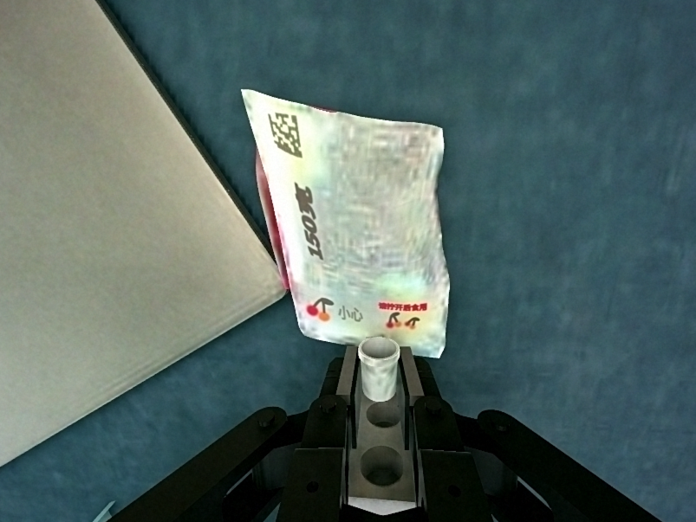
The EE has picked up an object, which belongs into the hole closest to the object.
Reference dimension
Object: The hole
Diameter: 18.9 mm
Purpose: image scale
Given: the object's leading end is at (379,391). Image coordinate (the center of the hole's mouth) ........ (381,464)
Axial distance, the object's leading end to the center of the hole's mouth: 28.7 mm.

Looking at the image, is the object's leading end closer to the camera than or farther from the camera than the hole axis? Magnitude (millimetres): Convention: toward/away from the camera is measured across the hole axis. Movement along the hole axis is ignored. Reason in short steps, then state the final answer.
Leading end at (379,391), hole at (381,464)
Gap along the axis ≈ 28.7 mm
Pushed straight in, it lands at (381,446)
Its miss has a component of 17.7 px farther from the camera
Scale that way ≈ 1.98 px/mm
Offset = 17.7 / 1.98 = 8.9 mm
Final answer: 8.9 mm farther
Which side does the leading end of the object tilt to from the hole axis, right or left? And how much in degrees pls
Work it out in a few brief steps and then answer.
Leading end at (379,391)
20 mm back along its center line: (378,351)
If it were straight, that would be at (378,349)
The difference has a component of 0.8 px right
At about 2.38 px/mm, that's 0.8 / 2.38 = 0.3 mm
Its back end leans asin(0.3 / 20) = 1° that way, so its leading end points left
Final answer: 1 deg left
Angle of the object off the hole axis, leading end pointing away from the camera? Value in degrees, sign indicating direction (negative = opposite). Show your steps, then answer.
Leading end at (379,391)
20 mm back along its center line: (378,351)
If it were straight, that would be at (378,349)
The difference has a component of 2.1 px closer to the camera
At about 1.21 px/mm, that's 2.1 / 1.21 = 1.7 mm
Its back end leans asin(1.7 / 20) = 5° that way, so its leading end points farther from the camera
Final answer: 5
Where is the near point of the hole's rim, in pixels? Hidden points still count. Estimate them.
(382,486)
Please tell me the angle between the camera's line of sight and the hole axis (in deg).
43
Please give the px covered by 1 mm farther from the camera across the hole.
2.1
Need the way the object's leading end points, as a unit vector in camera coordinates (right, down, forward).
[0.03, 0.96, 0.28]
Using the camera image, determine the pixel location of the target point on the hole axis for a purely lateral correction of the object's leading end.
(380,405)
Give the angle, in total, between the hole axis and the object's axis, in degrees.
5
